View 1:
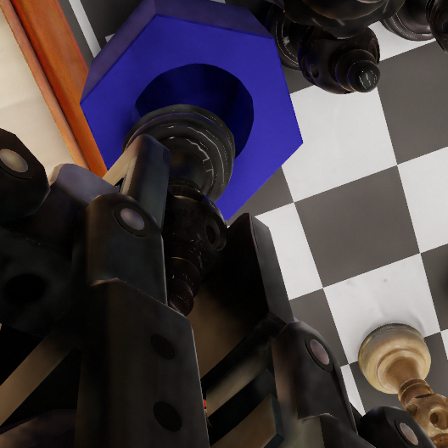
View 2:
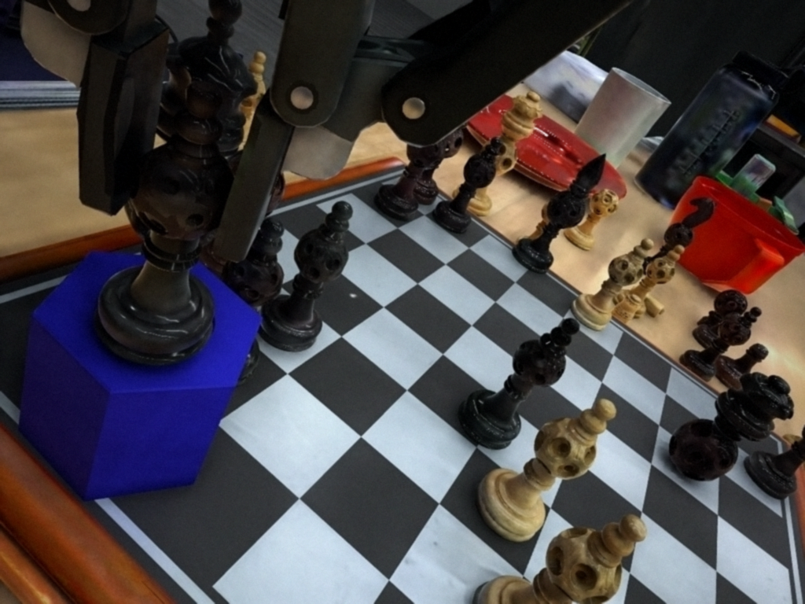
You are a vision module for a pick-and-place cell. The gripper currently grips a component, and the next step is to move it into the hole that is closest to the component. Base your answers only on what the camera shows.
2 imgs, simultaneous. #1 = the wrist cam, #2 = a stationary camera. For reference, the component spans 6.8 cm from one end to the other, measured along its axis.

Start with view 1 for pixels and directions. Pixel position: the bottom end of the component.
(180, 157)
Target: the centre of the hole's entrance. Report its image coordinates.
(194, 124)
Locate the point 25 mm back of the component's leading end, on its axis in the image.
(178, 198)
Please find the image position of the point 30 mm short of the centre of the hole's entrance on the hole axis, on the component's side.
(204, 166)
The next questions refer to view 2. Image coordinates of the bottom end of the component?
(158, 323)
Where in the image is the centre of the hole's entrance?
(160, 314)
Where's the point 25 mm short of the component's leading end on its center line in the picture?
(172, 252)
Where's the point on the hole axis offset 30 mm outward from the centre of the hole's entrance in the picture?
(184, 230)
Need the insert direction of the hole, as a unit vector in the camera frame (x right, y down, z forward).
[-0.43, 0.72, 0.54]
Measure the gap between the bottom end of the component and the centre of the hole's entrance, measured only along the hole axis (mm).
5
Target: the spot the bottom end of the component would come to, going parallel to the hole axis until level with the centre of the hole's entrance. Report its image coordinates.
(154, 335)
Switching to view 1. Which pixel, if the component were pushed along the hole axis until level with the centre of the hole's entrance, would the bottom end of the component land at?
(179, 151)
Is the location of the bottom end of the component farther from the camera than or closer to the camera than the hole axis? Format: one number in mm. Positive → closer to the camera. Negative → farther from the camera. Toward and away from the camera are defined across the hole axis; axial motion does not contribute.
-7
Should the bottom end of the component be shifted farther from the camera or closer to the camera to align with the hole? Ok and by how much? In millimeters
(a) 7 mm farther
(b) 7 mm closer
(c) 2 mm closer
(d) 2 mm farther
b
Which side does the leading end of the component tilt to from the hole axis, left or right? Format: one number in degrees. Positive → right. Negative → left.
4
